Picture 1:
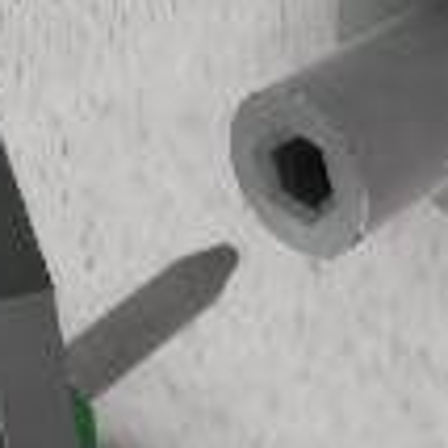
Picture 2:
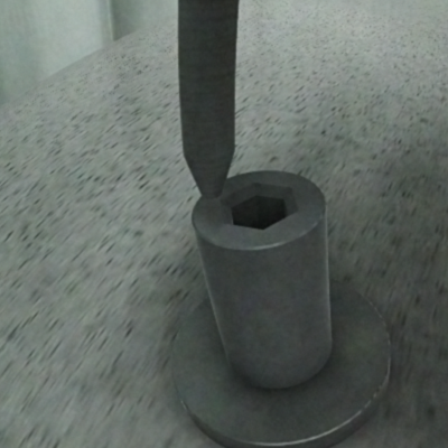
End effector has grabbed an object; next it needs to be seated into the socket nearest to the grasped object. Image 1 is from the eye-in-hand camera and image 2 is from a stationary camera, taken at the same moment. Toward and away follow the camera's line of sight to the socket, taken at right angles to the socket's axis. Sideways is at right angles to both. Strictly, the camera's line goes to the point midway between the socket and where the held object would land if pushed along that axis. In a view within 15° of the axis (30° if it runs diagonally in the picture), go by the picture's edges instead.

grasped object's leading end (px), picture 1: (230, 253)
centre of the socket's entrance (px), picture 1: (293, 175)
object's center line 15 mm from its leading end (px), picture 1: (148, 318)
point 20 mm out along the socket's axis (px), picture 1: (171, 246)
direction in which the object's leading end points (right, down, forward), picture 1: [0.63, -0.46, 0.62]
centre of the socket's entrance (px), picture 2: (258, 204)
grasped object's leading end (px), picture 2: (211, 193)
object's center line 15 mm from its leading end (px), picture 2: (207, 94)
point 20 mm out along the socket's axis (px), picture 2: (248, 85)
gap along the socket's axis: 7.5 mm
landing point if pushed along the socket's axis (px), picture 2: (219, 237)
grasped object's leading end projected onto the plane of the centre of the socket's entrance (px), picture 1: (273, 227)

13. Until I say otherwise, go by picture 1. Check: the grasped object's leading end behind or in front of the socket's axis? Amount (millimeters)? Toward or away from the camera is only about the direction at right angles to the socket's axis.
8.6 mm behind

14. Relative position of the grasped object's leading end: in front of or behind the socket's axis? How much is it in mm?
8.6 mm behind

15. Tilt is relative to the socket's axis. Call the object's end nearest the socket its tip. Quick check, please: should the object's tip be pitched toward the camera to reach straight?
Yes

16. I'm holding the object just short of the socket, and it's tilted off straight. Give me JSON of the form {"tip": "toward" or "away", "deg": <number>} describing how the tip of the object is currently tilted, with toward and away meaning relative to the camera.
{"tip": "away", "deg": 3}

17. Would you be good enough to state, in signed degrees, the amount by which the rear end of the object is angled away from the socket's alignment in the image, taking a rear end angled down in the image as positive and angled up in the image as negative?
+5°

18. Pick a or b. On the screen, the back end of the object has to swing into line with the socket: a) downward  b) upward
b

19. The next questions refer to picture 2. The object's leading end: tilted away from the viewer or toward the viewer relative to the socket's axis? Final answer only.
away

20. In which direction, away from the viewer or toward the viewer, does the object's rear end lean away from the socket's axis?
toward

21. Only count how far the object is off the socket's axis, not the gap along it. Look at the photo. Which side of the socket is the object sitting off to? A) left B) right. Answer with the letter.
A

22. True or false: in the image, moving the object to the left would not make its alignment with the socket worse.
False

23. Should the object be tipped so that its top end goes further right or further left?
left

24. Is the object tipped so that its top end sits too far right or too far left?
right
